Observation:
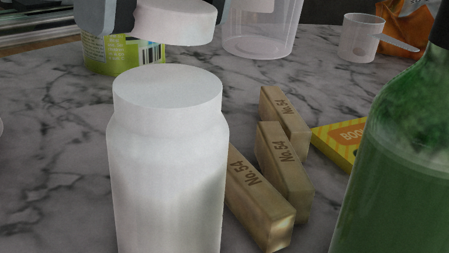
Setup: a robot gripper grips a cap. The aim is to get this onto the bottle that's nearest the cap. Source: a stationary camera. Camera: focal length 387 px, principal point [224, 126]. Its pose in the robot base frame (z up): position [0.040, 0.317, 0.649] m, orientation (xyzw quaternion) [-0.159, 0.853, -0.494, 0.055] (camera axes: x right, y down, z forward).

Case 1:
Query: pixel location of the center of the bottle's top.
[168, 83]
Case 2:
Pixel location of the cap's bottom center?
[160, 28]
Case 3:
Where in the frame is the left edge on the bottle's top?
[112, 83]
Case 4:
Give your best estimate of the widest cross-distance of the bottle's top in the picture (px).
110 px
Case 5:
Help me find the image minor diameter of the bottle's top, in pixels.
46 px
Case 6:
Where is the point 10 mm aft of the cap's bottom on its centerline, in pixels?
[163, 5]
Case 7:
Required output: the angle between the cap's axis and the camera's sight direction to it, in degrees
76°
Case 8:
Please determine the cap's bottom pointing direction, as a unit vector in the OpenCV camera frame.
[-0.21, 0.87, 0.44]
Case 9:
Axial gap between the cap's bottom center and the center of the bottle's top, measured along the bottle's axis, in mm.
10.2 mm
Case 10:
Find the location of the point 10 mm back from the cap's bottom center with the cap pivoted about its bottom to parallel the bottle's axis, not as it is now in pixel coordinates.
[159, 5]
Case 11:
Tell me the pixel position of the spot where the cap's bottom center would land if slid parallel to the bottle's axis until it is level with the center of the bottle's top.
[160, 50]
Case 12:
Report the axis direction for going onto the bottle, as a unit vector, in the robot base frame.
[0.00, 0.00, -1.00]
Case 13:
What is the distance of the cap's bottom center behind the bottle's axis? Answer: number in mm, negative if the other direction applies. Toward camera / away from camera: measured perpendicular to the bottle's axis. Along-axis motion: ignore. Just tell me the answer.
36.0
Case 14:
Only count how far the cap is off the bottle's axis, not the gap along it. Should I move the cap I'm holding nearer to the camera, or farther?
I should move it nearer.
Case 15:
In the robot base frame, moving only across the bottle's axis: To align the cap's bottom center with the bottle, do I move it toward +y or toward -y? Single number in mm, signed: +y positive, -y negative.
30.7
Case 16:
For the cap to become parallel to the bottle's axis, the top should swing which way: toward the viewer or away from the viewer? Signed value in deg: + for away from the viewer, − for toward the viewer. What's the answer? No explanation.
-2
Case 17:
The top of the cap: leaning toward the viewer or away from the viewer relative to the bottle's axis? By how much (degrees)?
Away, 2°
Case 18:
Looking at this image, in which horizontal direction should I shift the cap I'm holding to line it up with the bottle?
To the right.
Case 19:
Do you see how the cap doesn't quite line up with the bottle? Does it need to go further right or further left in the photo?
It needs to go further right.
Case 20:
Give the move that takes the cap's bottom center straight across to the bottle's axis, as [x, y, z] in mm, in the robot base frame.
[-18.9, 30.7, 0.0]
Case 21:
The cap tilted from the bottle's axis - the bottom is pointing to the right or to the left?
Left
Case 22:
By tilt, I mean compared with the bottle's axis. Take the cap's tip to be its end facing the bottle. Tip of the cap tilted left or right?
Left
